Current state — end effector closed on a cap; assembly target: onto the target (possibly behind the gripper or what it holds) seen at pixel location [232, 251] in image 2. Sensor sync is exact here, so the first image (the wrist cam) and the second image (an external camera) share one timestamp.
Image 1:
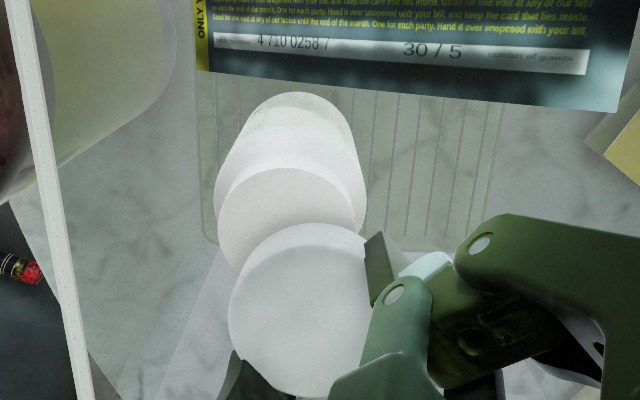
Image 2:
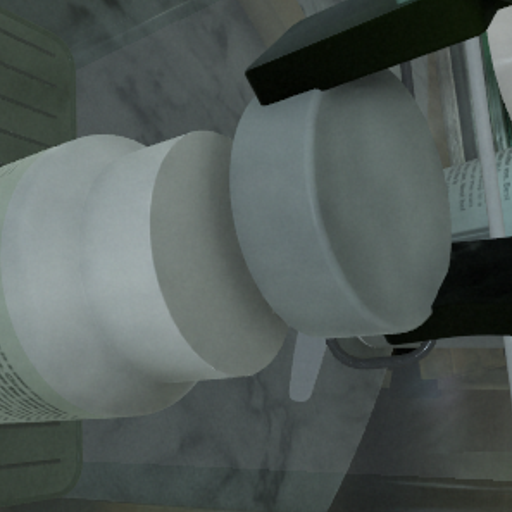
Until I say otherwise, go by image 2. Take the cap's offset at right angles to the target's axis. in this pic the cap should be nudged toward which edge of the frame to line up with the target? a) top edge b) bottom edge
b

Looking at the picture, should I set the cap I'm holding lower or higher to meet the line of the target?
lower

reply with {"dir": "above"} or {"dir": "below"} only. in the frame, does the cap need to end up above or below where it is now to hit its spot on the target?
{"dir": "below"}

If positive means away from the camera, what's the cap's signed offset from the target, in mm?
+19.6 mm

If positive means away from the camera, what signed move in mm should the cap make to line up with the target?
-19.6 mm

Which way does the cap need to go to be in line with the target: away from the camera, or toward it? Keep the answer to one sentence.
It needs to go toward the camera.

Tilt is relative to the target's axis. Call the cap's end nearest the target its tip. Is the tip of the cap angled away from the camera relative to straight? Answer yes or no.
yes

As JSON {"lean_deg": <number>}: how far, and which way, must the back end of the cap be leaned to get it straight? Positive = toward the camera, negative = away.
{"lean_deg": -7}

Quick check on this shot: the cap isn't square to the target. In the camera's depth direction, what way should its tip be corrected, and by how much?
Toward the camera, 7°
